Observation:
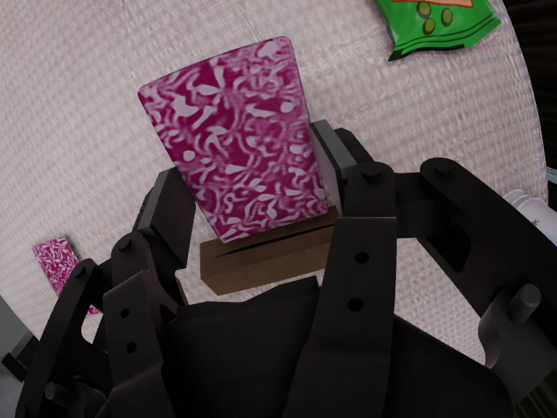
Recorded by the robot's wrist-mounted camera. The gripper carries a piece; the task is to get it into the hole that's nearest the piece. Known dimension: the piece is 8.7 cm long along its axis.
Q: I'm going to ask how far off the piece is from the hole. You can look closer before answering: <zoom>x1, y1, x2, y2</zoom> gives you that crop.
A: <zoom>140, 0, 460, 320</zoom>
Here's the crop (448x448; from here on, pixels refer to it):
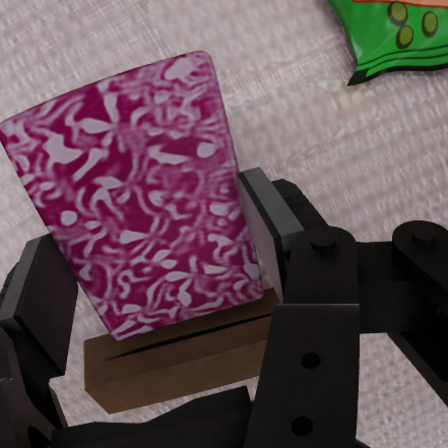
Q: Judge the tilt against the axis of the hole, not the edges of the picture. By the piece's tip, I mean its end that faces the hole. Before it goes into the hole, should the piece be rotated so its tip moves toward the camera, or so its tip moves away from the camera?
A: It should be rotated so its tip moves away from the camera.
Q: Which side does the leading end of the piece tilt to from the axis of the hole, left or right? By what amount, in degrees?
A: right, 1°
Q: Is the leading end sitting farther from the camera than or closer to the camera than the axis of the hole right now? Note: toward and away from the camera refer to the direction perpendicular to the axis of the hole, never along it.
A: farther
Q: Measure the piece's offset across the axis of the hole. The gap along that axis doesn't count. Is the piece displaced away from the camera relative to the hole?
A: Yes
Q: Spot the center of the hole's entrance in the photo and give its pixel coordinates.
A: [194, 334]
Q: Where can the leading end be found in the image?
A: [188, 319]
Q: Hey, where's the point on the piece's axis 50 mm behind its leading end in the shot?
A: [142, 204]
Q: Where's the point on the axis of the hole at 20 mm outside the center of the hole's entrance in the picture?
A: [182, 301]
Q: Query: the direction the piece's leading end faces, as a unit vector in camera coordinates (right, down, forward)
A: [0.25, 0.69, 0.68]
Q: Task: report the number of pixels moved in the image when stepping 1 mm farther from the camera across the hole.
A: 2.2
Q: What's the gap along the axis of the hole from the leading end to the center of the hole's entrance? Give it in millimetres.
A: 6.3 mm
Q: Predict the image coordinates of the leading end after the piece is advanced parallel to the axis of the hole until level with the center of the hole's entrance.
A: [192, 329]
